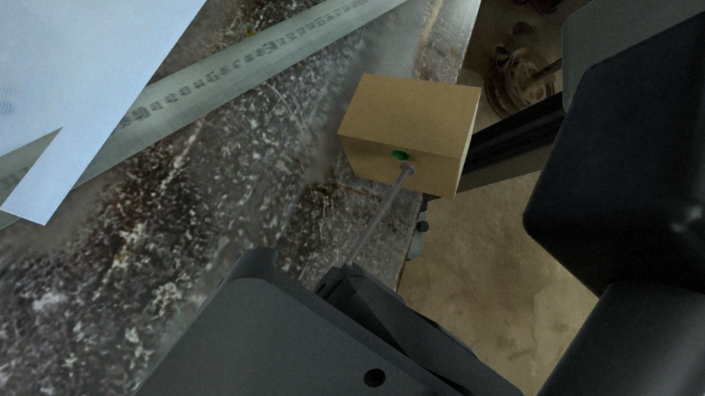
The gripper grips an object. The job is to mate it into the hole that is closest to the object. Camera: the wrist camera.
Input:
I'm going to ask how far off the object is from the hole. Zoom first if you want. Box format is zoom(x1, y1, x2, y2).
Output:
zoom(360, 120, 460, 220)
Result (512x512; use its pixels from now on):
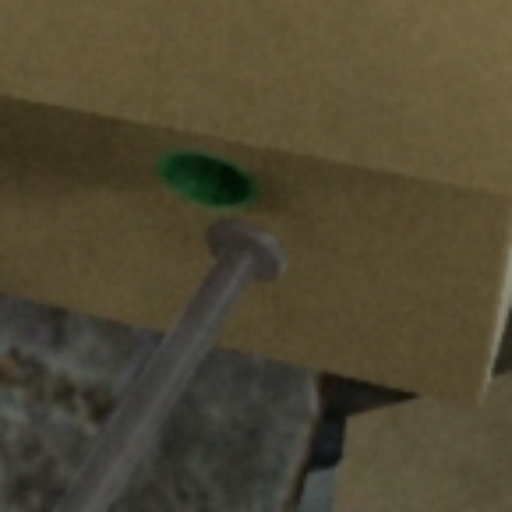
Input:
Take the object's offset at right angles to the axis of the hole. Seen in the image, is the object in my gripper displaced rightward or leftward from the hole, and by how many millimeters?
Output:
Rightward, 7.2 mm
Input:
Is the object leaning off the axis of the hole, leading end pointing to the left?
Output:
no
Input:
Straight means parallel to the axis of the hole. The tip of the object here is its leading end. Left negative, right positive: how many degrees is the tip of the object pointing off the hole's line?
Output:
12°
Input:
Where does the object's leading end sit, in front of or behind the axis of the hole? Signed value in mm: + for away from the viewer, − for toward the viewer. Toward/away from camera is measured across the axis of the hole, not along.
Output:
-3.4
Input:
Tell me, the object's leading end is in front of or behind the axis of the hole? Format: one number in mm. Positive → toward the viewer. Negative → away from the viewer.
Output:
3.4
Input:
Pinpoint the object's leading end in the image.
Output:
(253, 238)
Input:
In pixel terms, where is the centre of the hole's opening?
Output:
(206, 180)
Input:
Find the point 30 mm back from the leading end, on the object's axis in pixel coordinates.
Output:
(119, 449)
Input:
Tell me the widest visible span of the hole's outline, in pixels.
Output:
91 px
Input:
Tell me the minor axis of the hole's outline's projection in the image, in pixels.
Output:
43 px
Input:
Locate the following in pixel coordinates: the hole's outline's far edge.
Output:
(200, 200)
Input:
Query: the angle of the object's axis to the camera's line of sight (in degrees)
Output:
62°
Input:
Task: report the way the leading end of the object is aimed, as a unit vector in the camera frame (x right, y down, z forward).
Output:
[0.53, -0.79, 0.31]
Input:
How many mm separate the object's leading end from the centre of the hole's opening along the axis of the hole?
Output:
7.0 mm
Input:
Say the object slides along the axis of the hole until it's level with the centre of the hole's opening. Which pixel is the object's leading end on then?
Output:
(271, 186)
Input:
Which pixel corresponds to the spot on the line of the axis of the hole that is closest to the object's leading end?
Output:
(188, 230)
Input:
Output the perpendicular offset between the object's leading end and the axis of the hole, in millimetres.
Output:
7.9 mm
